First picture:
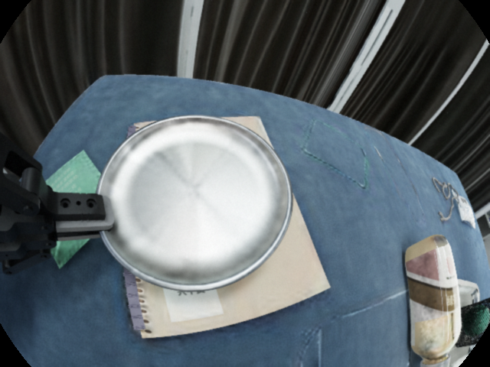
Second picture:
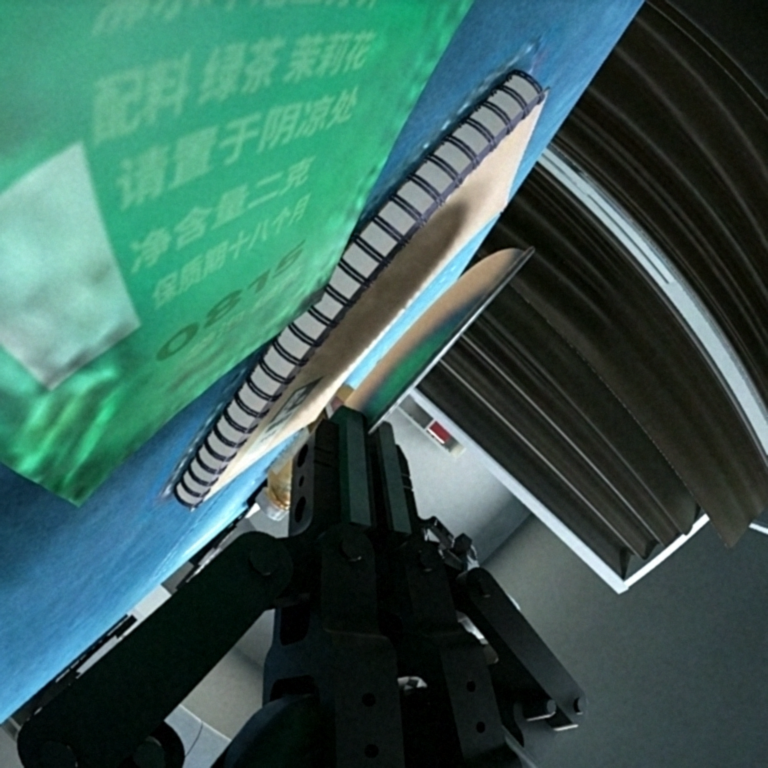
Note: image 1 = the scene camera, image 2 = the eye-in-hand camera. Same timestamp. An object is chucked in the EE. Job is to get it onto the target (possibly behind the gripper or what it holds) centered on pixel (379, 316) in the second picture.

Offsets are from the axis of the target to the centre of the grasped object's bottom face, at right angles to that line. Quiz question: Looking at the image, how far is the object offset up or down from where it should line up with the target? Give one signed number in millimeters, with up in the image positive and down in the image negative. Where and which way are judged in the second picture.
-6.5 mm
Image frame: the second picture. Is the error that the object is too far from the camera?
No
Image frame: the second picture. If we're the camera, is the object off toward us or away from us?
toward us
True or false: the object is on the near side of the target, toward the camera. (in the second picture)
True
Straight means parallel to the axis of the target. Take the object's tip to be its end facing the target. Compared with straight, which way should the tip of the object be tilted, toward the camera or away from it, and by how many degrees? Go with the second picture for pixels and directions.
Toward the camera, 3°
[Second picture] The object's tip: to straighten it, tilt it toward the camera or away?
Toward, by 3°.
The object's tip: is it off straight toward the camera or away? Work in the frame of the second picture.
Away, by 3°.
